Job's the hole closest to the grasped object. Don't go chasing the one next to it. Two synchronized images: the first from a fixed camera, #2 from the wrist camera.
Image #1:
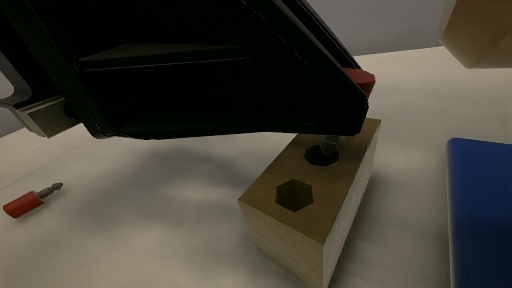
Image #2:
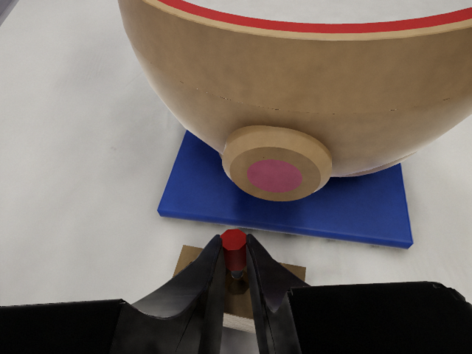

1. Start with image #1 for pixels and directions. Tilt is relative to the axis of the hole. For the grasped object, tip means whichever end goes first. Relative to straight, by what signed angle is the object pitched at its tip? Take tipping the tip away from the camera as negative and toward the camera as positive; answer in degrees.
-1.7°
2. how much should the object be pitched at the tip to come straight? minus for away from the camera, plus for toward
+1.7°
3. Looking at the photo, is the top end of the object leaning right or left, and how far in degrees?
Right, 13.5°
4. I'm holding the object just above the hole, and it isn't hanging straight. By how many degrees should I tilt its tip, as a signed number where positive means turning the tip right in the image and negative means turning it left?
13.5°
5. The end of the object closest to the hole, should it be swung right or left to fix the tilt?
It should be swung right.
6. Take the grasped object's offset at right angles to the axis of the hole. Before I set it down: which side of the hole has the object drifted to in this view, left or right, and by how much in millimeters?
Right, 2 millimeters
